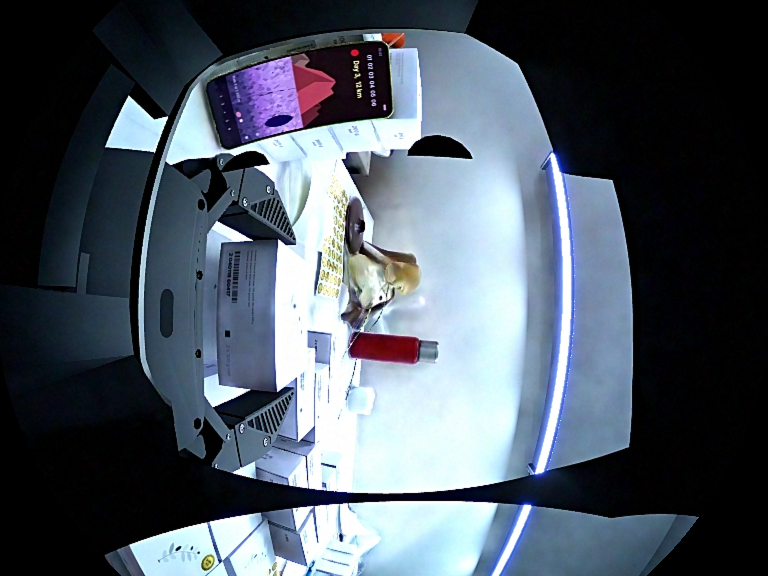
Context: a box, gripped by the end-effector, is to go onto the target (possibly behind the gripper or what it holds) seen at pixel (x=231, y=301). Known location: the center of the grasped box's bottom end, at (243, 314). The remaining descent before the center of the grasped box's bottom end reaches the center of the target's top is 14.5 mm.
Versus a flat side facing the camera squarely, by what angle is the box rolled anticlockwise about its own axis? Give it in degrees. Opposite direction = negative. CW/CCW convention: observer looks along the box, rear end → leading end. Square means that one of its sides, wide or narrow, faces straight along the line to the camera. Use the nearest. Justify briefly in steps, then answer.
Across its leading end, its midline runs from (244, 373) to (246, 255)
Square to the camera, that would run from (244, 373) to (246, 255)
So it's rolled about 0°
Final answer: 0
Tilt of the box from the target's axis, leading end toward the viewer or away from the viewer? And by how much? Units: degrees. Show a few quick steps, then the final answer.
If it were straight, the box would be seen about 51° from end-on
It's seen about 62° from end-on
Its rear end leans 62 - 51 = 11° away from the viewer, so its leading end points toward the viewer
Final answer: 11° toward
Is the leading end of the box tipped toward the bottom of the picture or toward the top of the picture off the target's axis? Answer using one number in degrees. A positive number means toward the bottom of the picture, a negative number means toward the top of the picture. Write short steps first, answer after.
Leading end at (243, 314)
30 mm back along its center line: (275, 315)
If it were straight, that would be at (272, 318)
The difference has a component of 3.4 px toward the top of the picture
At about 1.24 px/mm, that's 3.4 / 1.24 = 2.7 mm
Its rear end leans asin(2.7 / 30) = 5° that way, so its leading end points toward the bottom of the picture
Final answer: 5
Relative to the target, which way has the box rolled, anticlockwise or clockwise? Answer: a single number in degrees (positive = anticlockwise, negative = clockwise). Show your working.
Across its leading end, its midline runs from (244, 373) to (246, 255)
Matched to the target, that would run from (243, 374) to (248, 256)
So it's rolled about 4° anticlockwise
Final answer: 4
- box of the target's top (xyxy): [189, 227, 267, 361]
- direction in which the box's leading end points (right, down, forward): [-1.00, 0.00, -0.04]
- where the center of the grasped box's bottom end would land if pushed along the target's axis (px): (231, 312)
